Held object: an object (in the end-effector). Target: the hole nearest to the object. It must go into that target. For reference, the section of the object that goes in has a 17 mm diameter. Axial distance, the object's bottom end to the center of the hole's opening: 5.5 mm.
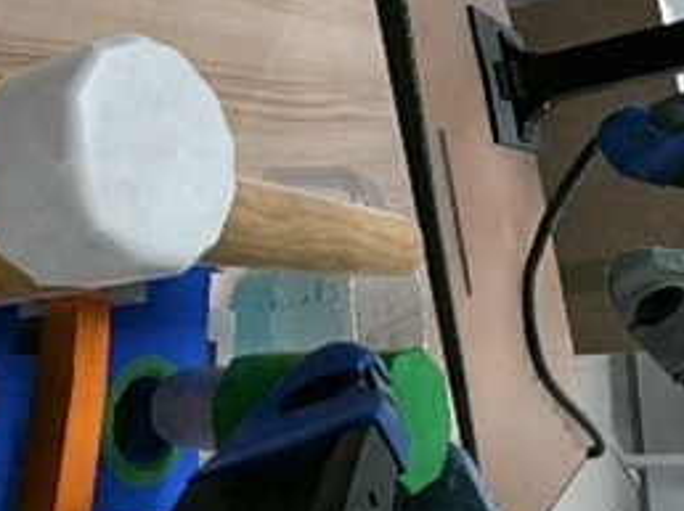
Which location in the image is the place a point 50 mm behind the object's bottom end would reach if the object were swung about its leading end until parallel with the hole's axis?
(374, 397)

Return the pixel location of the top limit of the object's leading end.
(179, 370)

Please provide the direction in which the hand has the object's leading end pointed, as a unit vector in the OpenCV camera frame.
[-0.79, 0.20, 0.58]

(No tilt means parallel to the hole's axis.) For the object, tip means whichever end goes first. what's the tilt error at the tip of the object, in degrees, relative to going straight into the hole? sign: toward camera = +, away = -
-8°

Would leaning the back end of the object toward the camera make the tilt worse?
Yes

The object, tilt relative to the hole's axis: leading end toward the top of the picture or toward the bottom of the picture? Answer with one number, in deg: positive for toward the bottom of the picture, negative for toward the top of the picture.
-3

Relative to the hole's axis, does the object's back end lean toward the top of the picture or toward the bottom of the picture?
down

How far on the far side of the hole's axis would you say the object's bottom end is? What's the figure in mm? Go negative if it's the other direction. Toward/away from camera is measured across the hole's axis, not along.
3

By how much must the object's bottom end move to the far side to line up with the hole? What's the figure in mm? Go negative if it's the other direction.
-3

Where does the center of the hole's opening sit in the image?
(148, 419)
